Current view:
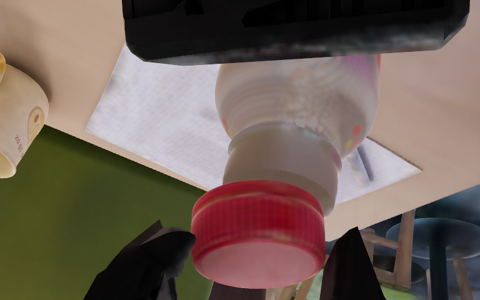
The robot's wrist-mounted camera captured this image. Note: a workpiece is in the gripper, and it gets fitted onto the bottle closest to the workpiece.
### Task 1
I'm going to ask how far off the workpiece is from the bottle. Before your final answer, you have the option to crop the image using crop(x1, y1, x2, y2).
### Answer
crop(190, 60, 430, 300)
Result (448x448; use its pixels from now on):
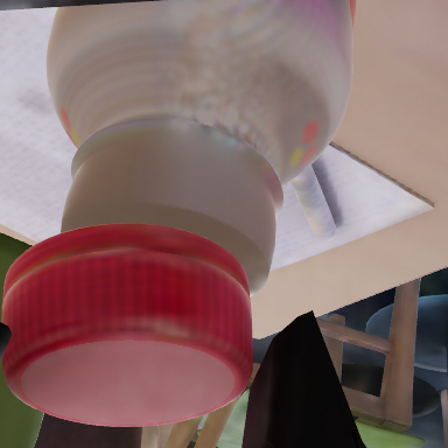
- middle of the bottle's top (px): (162, 261)
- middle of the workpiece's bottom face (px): (125, 288)
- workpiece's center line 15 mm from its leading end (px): (126, 371)
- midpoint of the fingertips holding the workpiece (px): (127, 329)
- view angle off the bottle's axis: 62.4°
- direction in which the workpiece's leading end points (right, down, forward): [0.01, -0.79, 0.61]
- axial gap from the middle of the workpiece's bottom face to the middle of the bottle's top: 7.3 mm
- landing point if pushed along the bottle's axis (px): (133, 252)
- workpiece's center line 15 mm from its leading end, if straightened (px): (108, 372)
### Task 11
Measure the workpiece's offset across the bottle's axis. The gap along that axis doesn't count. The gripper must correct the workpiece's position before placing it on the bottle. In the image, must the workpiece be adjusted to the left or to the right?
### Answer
To the right
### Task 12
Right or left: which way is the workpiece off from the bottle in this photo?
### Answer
It's off to the left.
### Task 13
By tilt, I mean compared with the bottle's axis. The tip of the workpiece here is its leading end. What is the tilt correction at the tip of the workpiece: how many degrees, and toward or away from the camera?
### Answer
4.3° toward the camera
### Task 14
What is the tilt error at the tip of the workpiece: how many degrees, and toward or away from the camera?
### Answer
4.3° away from the camera
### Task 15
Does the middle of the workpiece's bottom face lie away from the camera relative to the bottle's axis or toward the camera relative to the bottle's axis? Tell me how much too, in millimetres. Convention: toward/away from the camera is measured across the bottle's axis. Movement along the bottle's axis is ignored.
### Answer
toward, 1.2 mm
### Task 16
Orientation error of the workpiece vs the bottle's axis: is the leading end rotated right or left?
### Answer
left
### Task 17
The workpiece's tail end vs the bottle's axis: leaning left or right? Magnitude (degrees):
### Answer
right, 11.0°
